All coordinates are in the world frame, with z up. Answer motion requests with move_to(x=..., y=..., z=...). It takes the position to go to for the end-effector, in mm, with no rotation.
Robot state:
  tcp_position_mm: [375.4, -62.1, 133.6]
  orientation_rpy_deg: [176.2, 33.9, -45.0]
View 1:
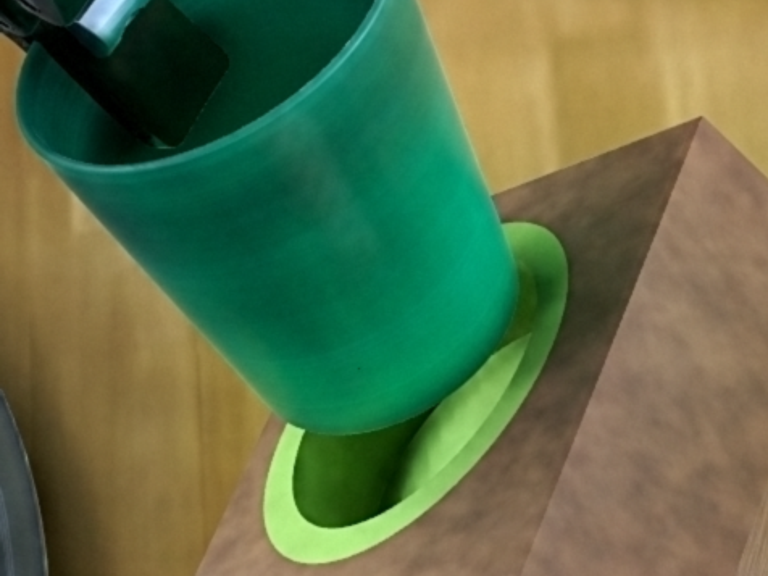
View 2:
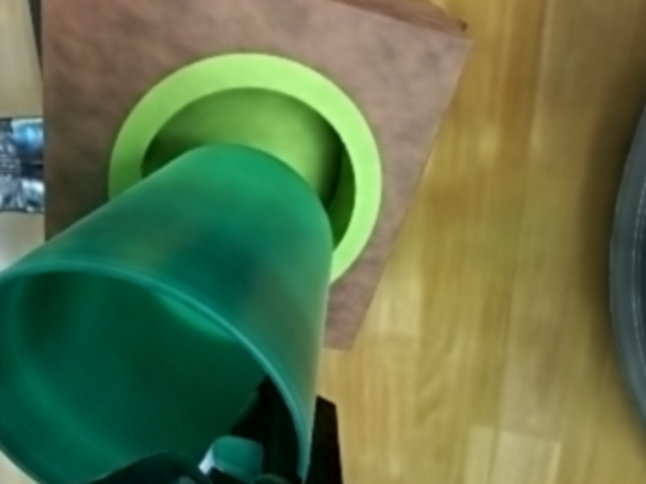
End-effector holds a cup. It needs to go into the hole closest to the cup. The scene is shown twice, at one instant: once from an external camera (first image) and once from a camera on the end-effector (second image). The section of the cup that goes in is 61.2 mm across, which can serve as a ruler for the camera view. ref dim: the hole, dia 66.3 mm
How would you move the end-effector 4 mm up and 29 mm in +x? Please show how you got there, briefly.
Now at [375.4, -62.1, 133.6]
Move by [29.0, 0.0, 4.0]
x: 375.4 + 29.0 = 404.4
y: -62.1 + 0.0 = -62.1
z: 133.6 + 4.0 = 137.6
=> move_to(x=404.4, y=-62.1, z=137.6)
